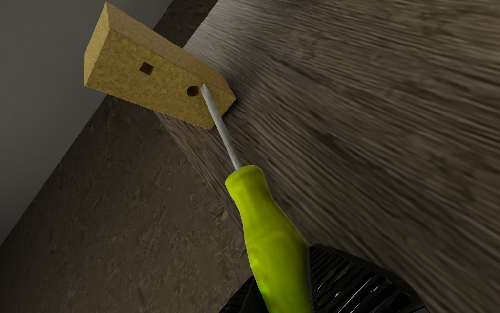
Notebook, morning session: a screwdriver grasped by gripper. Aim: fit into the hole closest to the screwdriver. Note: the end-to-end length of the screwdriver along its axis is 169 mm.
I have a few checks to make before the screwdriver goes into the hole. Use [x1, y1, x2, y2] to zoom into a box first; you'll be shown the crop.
[140, 30, 240, 130]
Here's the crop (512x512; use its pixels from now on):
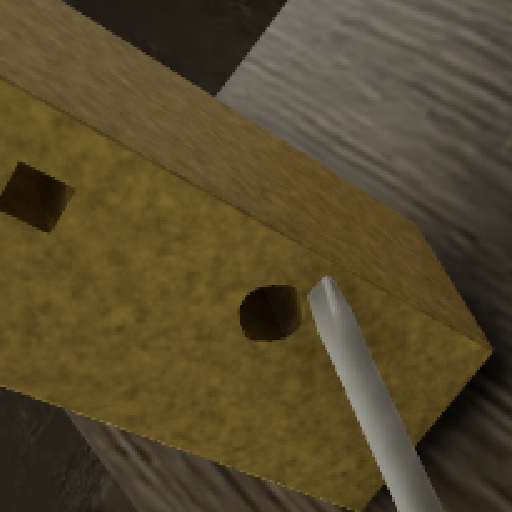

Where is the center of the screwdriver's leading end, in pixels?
x=318, y=286

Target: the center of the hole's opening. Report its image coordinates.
x=271, y=313

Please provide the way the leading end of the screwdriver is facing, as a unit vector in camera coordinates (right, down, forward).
[-0.40, -0.80, 0.45]

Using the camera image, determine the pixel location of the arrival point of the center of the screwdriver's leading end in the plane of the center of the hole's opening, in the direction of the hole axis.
x=311, y=270

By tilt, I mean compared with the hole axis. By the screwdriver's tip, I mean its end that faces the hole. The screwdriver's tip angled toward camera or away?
toward

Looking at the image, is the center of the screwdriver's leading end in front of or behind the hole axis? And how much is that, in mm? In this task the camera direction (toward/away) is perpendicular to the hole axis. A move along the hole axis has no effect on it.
4 mm in front

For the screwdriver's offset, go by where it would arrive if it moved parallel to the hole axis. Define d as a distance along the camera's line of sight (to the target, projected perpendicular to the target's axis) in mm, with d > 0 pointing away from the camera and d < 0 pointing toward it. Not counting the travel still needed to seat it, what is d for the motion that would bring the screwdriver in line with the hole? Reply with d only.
4
